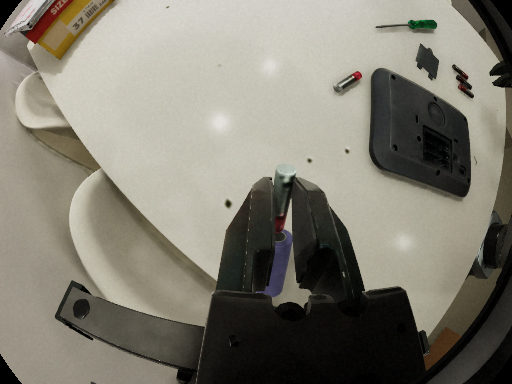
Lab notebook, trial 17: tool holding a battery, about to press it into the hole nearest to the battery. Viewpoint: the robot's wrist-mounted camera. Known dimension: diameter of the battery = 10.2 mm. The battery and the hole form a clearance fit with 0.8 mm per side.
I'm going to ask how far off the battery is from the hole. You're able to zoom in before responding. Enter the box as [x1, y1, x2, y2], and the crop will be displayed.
[230, 170, 330, 270]
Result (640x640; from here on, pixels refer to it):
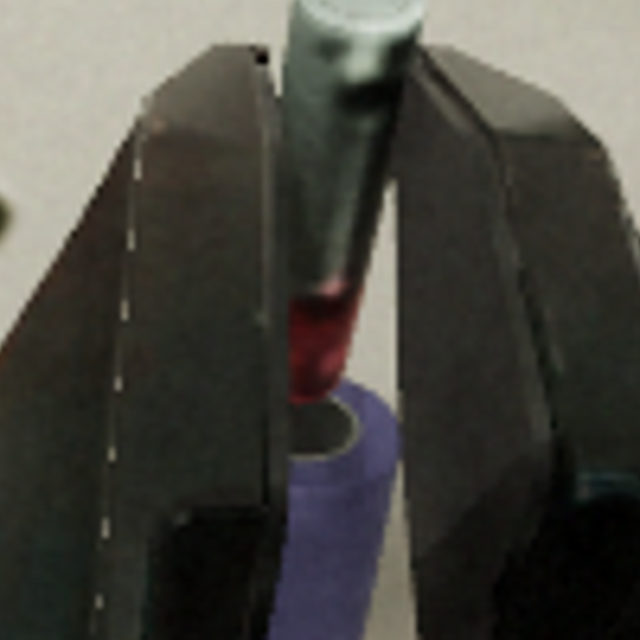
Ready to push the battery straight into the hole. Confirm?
No. Swing the battery's rear end 2° to the left and 17° away from the viewer, pivoting on its leading end. Move the battery 1.0 mm to the right. Then guide it straight in.
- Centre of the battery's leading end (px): (290, 373)
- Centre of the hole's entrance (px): (294, 422)
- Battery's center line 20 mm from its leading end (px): (319, 224)
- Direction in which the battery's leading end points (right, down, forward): [-0.06, 0.77, 0.64]
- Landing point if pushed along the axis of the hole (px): (284, 421)
